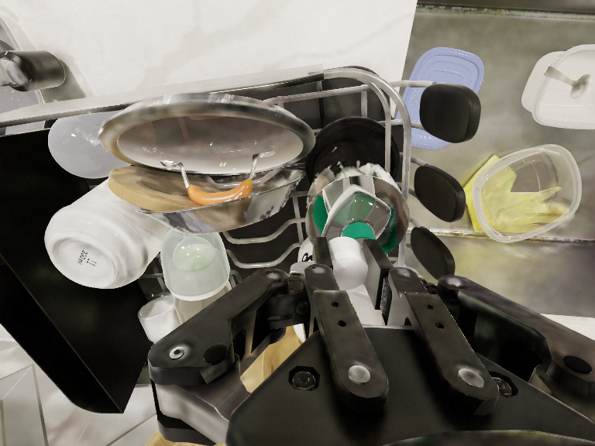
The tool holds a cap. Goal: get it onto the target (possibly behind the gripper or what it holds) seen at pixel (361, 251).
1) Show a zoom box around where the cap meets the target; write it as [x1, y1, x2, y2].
[280, 210, 420, 350]
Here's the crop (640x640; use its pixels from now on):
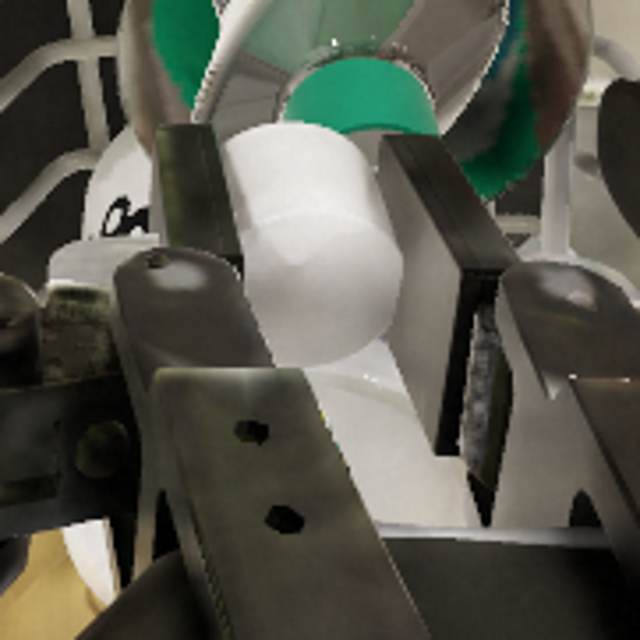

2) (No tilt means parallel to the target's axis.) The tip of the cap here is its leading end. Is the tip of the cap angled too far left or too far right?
Too far left

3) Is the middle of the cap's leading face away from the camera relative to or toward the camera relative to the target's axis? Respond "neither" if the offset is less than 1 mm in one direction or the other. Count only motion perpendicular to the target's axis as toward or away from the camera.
toward

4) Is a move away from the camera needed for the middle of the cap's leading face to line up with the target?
yes

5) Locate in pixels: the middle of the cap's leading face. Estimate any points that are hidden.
x=282, y=201

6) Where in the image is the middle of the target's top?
x=372, y=190

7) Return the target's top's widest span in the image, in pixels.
162 px

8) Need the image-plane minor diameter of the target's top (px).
128 px

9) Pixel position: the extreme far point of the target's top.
x=381, y=252

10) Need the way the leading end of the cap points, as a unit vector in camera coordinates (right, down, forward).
[-0.02, -0.49, 0.87]

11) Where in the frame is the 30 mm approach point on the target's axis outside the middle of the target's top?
x=406, y=355

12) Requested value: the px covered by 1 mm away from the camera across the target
6.4

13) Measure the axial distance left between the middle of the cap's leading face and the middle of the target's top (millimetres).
3.4 mm

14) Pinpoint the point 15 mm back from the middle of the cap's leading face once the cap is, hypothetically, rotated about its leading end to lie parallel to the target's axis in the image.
x=290, y=279

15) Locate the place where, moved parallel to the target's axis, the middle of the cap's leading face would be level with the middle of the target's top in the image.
x=280, y=185
